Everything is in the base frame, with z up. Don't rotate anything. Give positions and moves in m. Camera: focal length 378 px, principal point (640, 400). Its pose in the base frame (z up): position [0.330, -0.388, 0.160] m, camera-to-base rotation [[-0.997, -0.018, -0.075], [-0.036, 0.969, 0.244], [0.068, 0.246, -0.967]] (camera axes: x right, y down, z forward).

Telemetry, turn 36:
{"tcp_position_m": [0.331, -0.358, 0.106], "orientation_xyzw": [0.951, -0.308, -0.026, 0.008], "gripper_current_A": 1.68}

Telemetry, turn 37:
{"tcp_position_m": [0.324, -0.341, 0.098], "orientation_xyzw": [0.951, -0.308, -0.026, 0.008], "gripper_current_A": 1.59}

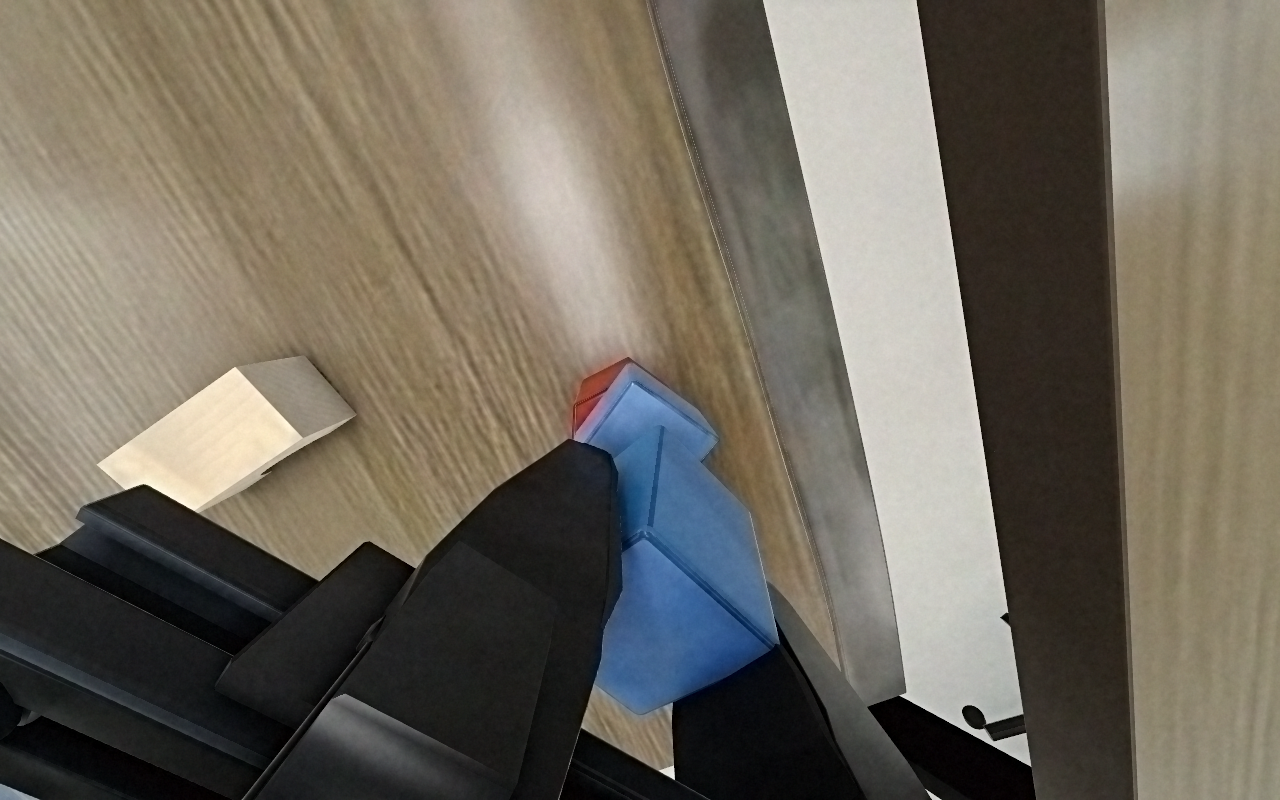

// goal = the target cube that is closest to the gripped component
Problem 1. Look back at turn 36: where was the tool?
[0.331, -0.358, 0.106]

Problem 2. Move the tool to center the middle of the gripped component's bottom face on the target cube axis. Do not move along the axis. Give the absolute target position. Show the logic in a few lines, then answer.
Now at [0.324, -0.341, 0.098]
Move by [0.002, -0.005, 0.000]
x: 0.324 + 0.002 = 0.326
y: -0.341 - 0.005 = -0.346
z: 0.098 + 0.000 = 0.098
Answer: [0.326, -0.346, 0.098]

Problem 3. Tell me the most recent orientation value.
[0.951, -0.308, -0.026, 0.008]
